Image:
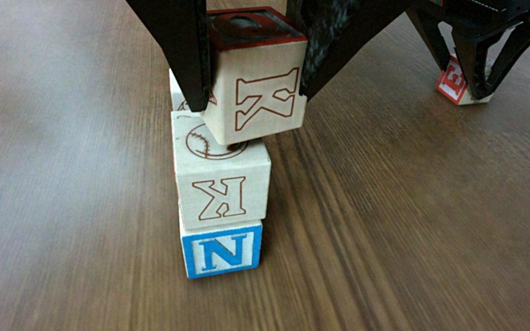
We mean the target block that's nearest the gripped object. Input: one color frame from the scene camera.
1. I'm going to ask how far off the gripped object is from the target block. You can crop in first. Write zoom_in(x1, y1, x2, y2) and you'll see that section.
zoom_in(120, 30, 340, 250)
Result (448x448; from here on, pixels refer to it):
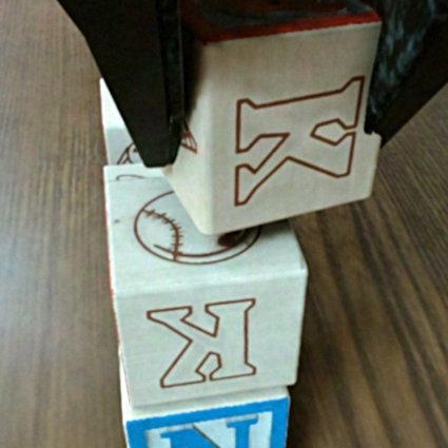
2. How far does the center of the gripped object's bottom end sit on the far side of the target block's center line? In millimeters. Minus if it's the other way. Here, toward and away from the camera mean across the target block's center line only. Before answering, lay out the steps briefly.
Bottom at (253, 169), target block at (199, 220)
Gap along the axis ≈ 5.8 mm
Pushed straight on, it lands at (252, 197)
Its miss has a component of 23.3 px away from the camera
Scale that way ≈ 3.51 px/mm
Offset = 23.3 / 3.51 = 6.6 mm
Answer: 6.6
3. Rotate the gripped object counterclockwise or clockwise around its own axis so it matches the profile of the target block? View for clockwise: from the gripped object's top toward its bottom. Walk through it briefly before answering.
Across its bottom, its midline runs from (169, 186) to (330, 153)
Matched to the target block, that would run from (164, 174) to (337, 163)
So it's rolled about 13° counterclockwise
Answer: Clockwise
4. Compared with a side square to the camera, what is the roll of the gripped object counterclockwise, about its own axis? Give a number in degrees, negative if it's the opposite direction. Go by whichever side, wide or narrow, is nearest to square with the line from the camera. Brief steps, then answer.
Across its bottom, its midline runs from (169, 186) to (330, 153)
Square to the camera, that would run from (164, 164) to (341, 173)
So it's rolled about 26° counterclockwise
Answer: 26
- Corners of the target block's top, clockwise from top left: (102, 177), (270, 164), (310, 268), (109, 290)
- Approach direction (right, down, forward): [-0.07, 0.74, 0.67]
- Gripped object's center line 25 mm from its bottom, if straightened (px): (258, 22)
